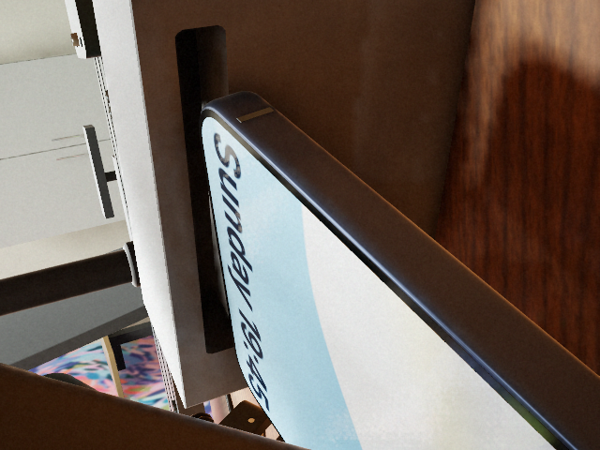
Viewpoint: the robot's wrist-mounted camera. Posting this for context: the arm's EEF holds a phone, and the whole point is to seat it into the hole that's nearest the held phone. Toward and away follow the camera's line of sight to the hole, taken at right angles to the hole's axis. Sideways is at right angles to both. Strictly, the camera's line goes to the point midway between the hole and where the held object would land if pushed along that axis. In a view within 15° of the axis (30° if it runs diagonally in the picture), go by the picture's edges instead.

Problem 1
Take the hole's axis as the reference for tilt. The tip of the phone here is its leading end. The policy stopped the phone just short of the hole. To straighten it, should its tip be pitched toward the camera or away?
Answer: Its tip should be pitched away from the camera.
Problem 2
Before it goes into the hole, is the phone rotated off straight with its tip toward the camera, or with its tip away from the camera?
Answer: It's rotated with its tip toward the camera.
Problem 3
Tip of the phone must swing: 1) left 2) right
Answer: 2
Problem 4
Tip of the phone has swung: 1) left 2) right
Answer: 1
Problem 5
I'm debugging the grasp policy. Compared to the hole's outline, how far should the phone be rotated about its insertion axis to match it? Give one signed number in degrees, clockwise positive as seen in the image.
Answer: 5°
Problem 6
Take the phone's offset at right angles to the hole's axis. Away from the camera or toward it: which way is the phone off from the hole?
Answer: away
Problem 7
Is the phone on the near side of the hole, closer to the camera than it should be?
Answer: No
